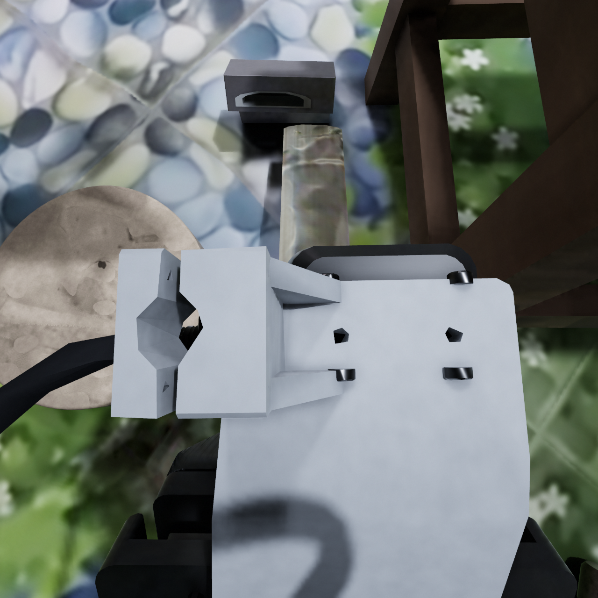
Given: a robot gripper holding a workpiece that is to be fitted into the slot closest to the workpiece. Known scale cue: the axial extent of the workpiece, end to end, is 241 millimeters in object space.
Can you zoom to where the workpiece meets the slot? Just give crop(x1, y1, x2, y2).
crop(210, 50, 450, 290)
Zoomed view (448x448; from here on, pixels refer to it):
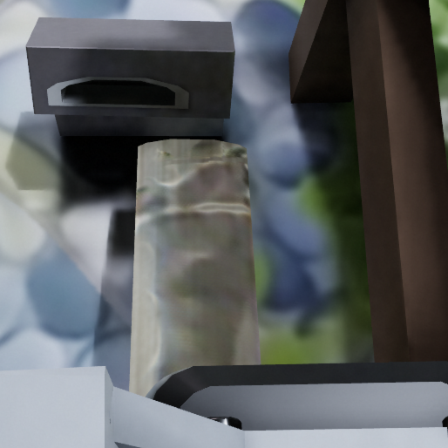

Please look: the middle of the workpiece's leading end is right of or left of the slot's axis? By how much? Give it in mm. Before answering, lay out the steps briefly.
Leading end at (192, 148), slot at (118, 92)
Gap along the axis ≈ 5.7 mm
Pushed straight in, it lands at (192, 142)
Its miss has a component of 77.6 px right
Scale that way ≈ 2.37 px/mm
Offset = 77.6 / 2.37 = 32.7 mm
So: right, 32.7 mm

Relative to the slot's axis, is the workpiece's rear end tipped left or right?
right

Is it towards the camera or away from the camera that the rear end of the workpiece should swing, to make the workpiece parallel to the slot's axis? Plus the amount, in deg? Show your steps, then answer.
If it were straight, the workpiece would be seen about 23° from end-on
It's seen about 37° from end-on
Its rear end leans 37 - 23 = 14° away from the camera, so its leading end points towards the camera
So: towards, 14 deg

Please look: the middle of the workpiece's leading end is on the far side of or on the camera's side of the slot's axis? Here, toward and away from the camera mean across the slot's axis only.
far side
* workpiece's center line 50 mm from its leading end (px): (193, 231)
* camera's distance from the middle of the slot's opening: 32.0 cm
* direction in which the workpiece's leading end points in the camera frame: [0.01, -0.88, 0.48]
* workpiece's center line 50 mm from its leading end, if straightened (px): (193, 205)
